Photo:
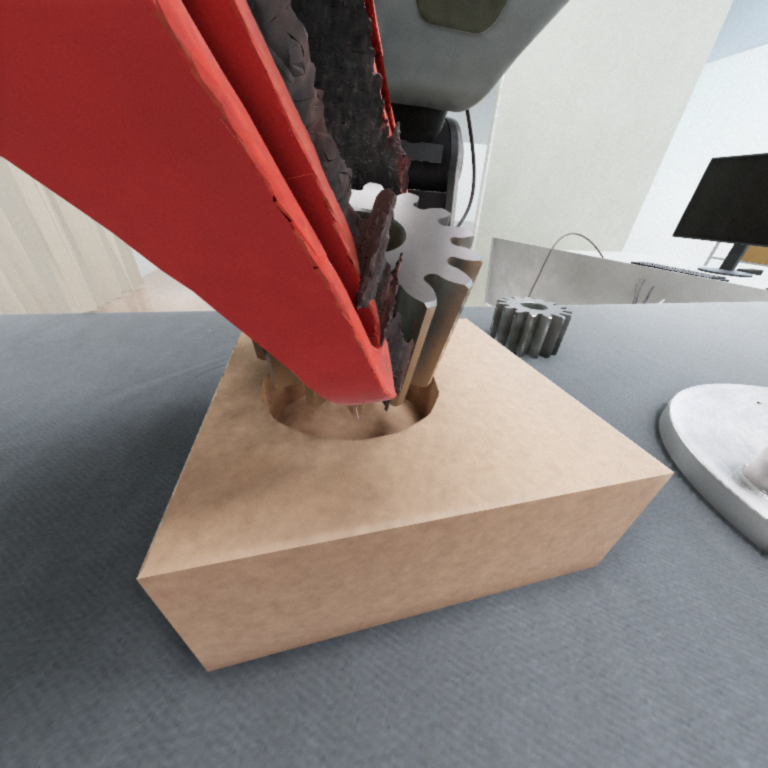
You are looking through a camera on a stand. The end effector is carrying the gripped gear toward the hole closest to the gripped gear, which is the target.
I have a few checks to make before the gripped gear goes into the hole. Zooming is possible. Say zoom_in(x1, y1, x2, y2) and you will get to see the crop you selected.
zoom_in(190, 200, 510, 520)
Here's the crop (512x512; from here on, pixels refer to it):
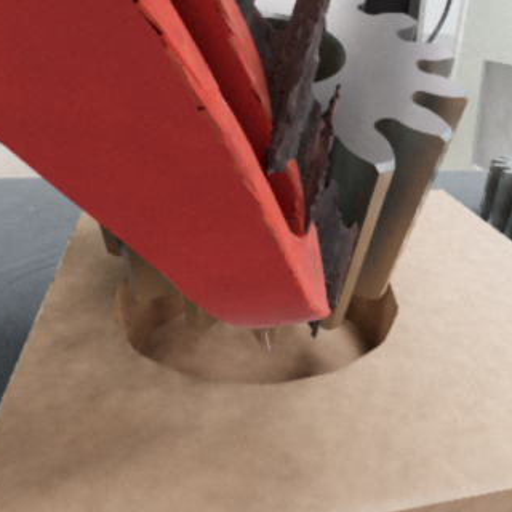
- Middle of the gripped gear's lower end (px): (259, 219)
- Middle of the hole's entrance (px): (259, 289)
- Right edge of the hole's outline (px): (394, 289)
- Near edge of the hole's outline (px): (259, 385)
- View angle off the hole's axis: 59°
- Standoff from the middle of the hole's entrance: 12.2 mm
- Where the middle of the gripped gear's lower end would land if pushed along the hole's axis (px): (259, 290)
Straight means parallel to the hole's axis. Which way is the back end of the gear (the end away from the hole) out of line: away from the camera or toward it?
Toward it
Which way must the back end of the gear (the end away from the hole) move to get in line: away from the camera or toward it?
Away from the camera
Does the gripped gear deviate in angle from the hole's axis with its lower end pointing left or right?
Left
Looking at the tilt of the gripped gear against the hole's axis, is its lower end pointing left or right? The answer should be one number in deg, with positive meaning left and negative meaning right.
3
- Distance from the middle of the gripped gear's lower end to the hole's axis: 0.3 mm
